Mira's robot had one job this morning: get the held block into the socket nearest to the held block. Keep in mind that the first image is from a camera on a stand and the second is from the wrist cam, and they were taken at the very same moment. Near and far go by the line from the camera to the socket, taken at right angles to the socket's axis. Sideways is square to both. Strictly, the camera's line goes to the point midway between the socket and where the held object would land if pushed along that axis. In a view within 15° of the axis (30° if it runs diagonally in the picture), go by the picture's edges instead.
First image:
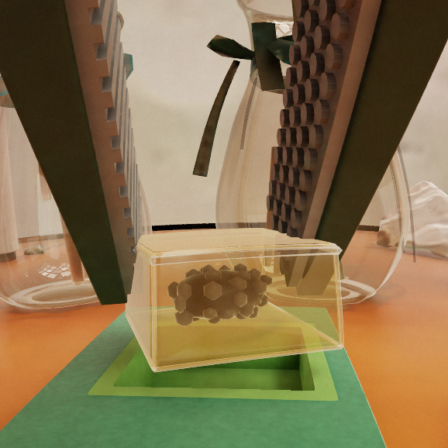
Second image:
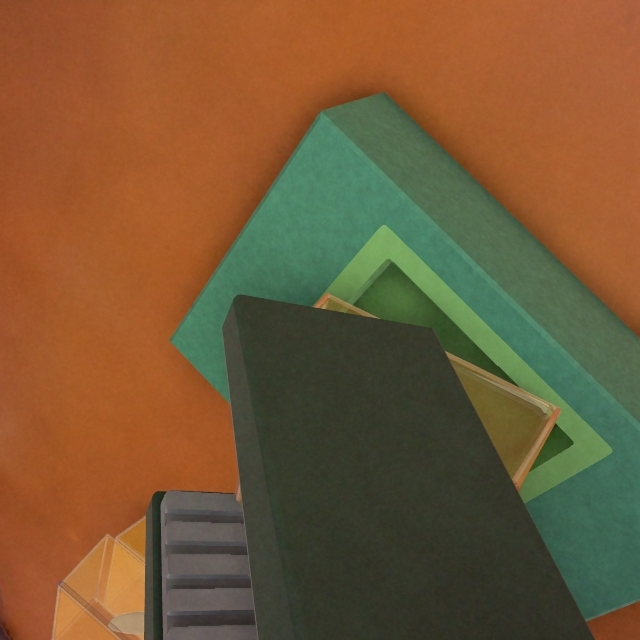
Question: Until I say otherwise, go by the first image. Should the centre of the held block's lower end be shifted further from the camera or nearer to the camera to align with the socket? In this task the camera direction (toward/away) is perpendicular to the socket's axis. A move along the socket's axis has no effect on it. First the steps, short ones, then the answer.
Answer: The first image: leading end at [222, 329], socket at [221, 351]
The second image: leading end at [403, 432], socket at [407, 409]
Let g be the gap along the axis, d the offset away from the first image's camera, and s the offset to the right in the first image
s ≈ 0.2 mm
In the first image it looks 3.7 mm out along the axis: 0.94 g + 0.33 d = 3.7
In the second image it looks 1.5 mm across the axis (right is positive): -1.0 d + 0.06 s = 1.5
Solving: g = 4.5 mm, d = -1.5 mm
=> Further

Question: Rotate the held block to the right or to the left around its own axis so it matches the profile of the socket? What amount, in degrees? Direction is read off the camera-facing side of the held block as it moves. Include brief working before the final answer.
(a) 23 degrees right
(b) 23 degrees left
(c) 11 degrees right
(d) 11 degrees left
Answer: Across its leading end, its midline runs from [136, 340] to [299, 322]
Matched to the socket, that would run from [138, 330] to [308, 331]
So it's rolled about 23° to the right
=> b

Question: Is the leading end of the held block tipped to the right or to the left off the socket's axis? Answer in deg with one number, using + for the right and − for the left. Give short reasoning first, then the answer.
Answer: Leading end at [222, 329]
10 mm back along its center line: [220, 271]
If it were straight, that would be at [220, 271]
The difference has a component of 0.0 px to the left
At about 6.11 px/mm, that's 0.0 / 6.11 = 0.0 mm
Its rear end leans asin(0.0 / 10) = 0° that way
=> 0

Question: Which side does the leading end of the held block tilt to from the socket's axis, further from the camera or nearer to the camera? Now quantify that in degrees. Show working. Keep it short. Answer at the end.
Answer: If it were straight, the held block would be seen about 73° from end-on
It's seen about 73° from end-on
Its rear end leans 73 - 73 = 0°
=> 0 degrees

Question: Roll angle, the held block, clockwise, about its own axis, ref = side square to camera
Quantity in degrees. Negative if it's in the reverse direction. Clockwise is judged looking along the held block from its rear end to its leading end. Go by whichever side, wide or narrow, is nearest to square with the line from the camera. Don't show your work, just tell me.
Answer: -17

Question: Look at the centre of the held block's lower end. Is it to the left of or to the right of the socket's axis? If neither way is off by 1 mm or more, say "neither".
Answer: neither

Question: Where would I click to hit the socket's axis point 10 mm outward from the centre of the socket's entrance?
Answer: [219, 296]

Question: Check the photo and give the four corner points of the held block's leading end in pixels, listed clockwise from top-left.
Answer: [125, 317], [266, 302], [345, 349], [152, 373]

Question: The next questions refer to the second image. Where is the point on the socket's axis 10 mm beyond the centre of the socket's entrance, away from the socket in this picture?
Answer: [376, 448]

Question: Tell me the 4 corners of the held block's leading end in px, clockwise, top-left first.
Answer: [326, 290], [563, 407], [475, 565], [285, 451]

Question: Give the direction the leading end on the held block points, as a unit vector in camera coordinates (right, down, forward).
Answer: [0.49, -0.39, 0.77]

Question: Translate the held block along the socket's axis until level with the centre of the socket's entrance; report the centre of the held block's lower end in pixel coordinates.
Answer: [416, 415]

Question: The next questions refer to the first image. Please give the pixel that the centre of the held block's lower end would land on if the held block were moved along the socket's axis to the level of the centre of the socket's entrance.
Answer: [222, 354]
